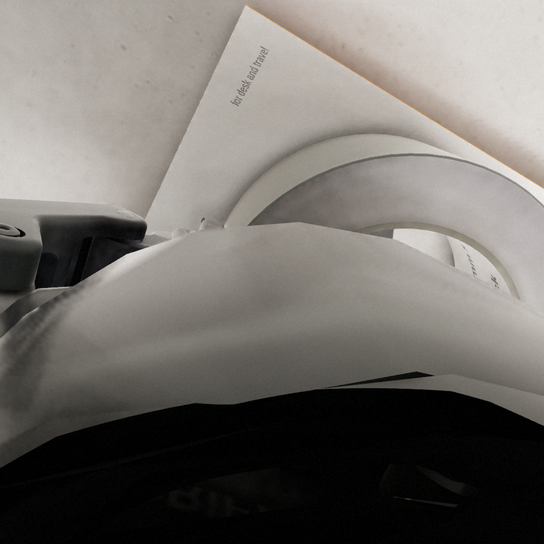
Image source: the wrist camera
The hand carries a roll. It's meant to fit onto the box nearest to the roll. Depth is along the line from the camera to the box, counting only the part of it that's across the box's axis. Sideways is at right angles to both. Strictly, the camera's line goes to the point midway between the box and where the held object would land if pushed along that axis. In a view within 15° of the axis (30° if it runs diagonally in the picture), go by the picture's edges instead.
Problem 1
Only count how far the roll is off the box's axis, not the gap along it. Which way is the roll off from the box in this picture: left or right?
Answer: left

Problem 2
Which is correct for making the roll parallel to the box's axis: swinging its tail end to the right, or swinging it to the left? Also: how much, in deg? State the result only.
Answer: 0°

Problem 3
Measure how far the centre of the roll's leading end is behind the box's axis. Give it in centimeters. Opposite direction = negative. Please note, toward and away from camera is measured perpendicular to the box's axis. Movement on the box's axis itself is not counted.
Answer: -0.75

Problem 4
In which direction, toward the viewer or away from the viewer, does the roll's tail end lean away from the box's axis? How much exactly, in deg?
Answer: 1° toward

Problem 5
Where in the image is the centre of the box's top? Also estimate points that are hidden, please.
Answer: (383, 288)

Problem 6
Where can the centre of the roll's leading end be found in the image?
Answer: (358, 286)

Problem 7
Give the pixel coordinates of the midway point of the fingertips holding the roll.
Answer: (243, 265)

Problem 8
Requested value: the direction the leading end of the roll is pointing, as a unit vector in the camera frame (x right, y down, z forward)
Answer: [-0.01, -0.38, 0.92]

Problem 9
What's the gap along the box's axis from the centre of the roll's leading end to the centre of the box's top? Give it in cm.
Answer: 0.31 cm

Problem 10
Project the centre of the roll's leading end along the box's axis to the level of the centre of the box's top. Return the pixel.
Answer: (356, 283)

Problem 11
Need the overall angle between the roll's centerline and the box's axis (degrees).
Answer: 1
